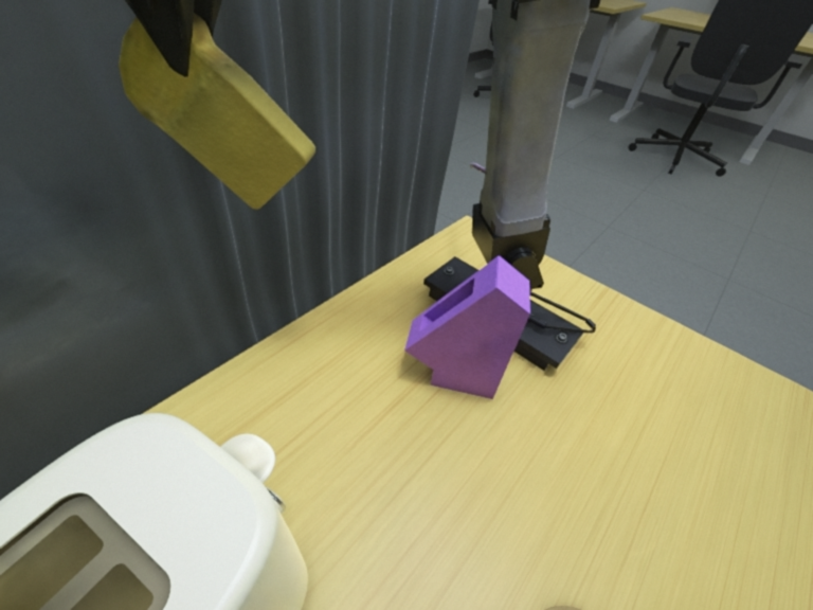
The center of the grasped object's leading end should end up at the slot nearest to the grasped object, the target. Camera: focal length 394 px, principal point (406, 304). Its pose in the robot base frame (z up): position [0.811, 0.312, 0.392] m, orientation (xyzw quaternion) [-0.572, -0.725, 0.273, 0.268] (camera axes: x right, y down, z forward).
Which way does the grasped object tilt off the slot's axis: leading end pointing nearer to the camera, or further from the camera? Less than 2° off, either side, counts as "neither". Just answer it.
Further
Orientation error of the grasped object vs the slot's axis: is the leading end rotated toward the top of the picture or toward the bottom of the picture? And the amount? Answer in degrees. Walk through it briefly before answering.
Leading end at (286, 182)
50 mm back along its center line: (237, 135)
If it were straight, that would be at (233, 143)
The difference has a component of 9.0 px toward the top of the picture
At about 1.23 px/mm, that's 9.0 / 1.23 = 7.3 mm
Its tail end leans asin(7.3 / 50) = 8° that way, so its leading end points toward the bottom of the picture
Final answer: Down, 8°
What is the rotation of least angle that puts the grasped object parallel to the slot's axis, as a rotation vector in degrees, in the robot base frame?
[12, -1, -1]
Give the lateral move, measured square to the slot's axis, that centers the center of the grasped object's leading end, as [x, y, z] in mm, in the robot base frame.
[-1.1, -3.9, -6.0]
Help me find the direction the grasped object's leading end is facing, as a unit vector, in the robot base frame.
[-0.02, 0.71, -0.70]
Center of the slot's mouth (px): (445, 305)
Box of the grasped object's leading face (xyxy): [257, 151, 317, 211]
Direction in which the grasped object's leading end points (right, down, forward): [0.65, 0.62, 0.45]
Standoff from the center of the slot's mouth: 190.9 mm
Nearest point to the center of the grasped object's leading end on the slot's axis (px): (283, 187)
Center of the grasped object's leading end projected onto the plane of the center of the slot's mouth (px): (450, 303)
